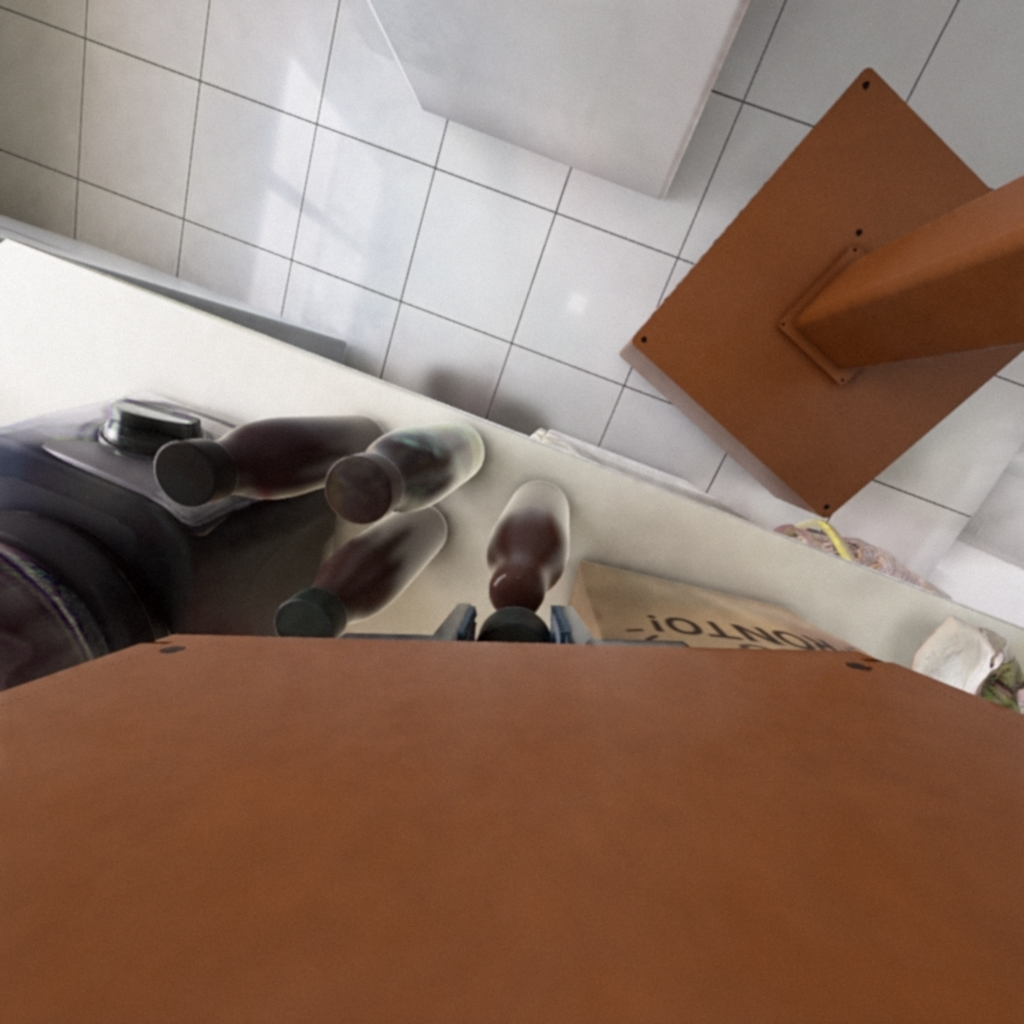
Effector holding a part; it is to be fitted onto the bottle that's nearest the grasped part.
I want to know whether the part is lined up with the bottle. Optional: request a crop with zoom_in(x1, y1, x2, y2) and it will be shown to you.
zoom_in(460, 580, 600, 720)
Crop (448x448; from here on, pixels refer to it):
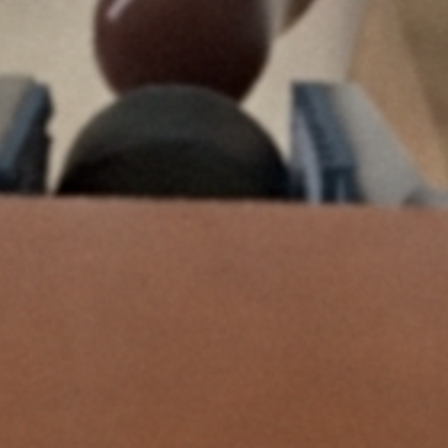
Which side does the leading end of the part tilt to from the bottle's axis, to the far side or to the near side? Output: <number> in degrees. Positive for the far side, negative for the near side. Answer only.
1
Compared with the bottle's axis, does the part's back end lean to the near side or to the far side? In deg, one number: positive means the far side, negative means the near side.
-1
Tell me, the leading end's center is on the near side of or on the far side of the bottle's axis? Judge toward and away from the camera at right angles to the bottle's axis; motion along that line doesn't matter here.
Far side
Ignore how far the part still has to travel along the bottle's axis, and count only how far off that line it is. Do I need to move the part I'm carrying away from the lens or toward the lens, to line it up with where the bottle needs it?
I need to move it toward the lens.
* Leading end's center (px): (177, 192)
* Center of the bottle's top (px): (175, 57)
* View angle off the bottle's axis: 27°
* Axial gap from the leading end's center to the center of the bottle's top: 14.5 mm
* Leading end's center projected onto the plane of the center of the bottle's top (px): (188, 138)
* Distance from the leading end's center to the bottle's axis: 12.7 mm
